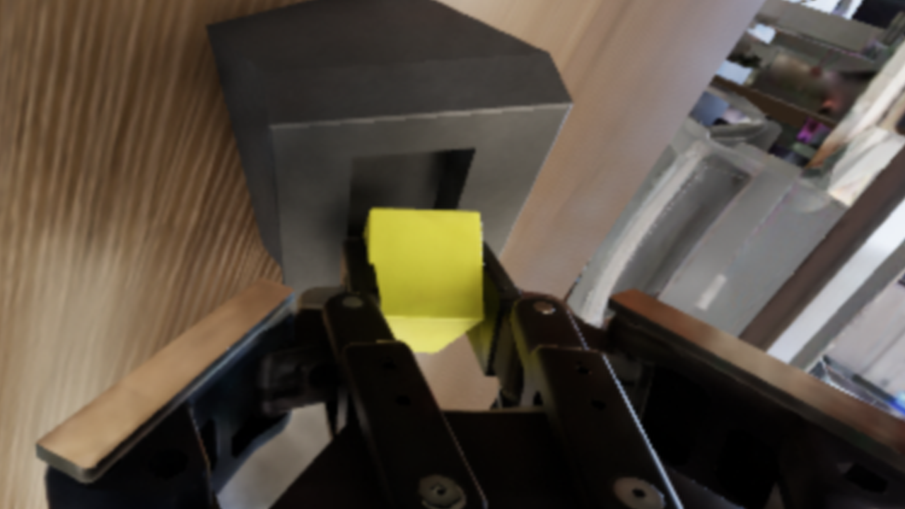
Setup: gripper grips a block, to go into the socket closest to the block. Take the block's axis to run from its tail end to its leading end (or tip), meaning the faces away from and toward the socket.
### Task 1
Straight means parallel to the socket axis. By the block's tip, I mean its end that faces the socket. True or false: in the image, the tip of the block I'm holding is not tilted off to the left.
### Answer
True
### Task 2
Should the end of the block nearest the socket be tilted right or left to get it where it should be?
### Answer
left
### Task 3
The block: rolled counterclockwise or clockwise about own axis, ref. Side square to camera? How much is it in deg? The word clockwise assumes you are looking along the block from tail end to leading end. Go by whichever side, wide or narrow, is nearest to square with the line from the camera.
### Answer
clockwise, 9.4 deg
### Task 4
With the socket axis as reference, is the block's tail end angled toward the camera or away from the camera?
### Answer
away
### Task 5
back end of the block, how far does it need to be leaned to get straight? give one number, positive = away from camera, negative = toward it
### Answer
-13.3°
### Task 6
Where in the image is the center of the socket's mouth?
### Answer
[401, 221]
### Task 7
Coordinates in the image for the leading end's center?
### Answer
[407, 244]
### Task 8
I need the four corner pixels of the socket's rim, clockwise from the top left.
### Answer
[352, 157], [476, 147], [436, 269], [343, 278]
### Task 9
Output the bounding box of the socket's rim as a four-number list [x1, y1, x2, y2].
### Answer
[343, 147, 476, 278]
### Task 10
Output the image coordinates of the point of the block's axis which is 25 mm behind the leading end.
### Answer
[409, 324]
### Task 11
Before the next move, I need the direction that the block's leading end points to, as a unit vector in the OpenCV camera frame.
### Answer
[0.02, -0.95, 0.31]
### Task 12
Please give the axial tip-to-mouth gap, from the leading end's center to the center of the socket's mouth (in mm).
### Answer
10.1 mm
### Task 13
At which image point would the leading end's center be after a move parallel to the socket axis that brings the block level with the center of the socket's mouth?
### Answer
[401, 218]
